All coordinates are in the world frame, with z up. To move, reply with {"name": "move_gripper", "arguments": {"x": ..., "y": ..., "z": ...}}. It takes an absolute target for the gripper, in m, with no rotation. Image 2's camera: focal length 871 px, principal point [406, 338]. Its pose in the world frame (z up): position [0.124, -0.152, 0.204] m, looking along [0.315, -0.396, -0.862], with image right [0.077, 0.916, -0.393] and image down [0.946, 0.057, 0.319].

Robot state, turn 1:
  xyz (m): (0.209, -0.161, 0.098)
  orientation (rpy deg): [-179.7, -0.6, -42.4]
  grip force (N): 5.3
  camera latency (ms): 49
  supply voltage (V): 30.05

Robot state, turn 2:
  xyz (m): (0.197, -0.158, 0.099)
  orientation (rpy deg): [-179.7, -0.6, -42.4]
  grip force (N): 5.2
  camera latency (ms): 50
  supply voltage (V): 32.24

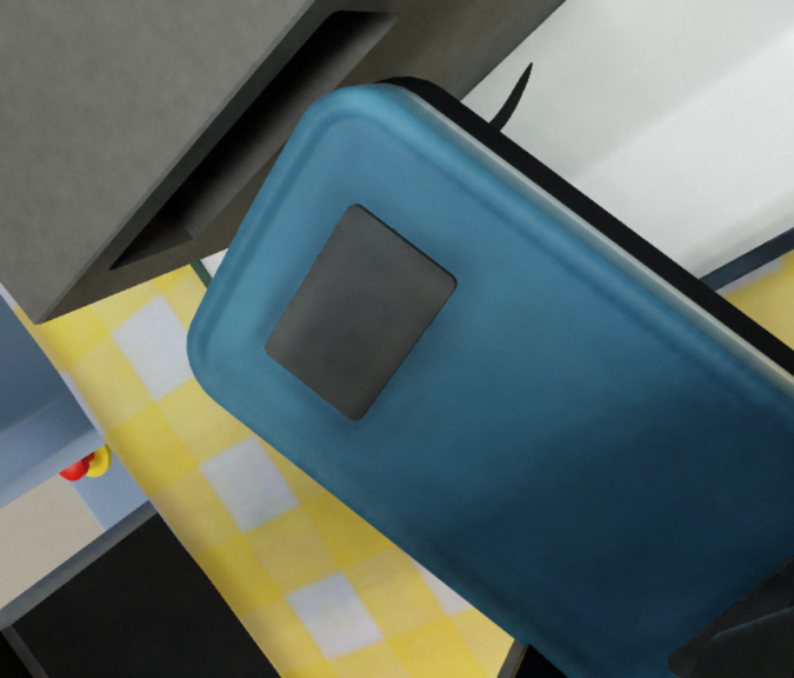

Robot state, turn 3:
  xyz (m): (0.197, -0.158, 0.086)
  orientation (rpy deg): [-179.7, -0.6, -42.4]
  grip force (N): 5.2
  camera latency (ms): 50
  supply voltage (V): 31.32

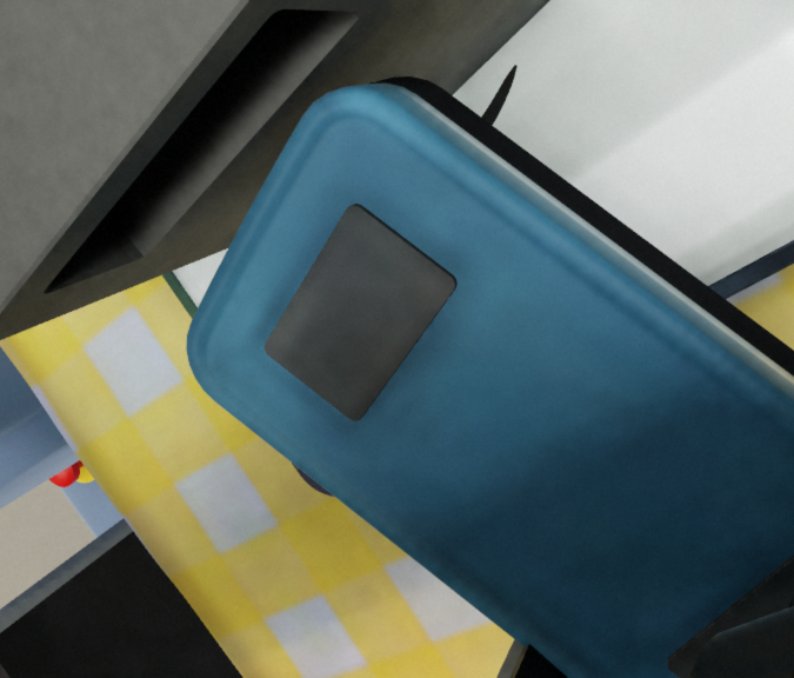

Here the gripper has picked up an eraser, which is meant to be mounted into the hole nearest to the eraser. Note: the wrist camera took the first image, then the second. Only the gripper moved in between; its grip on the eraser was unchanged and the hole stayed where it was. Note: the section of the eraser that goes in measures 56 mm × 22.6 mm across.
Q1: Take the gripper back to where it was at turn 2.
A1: {"name": "move_gripper", "arguments": {"x": 0.197, "y": -0.158, "z": 0.099}}
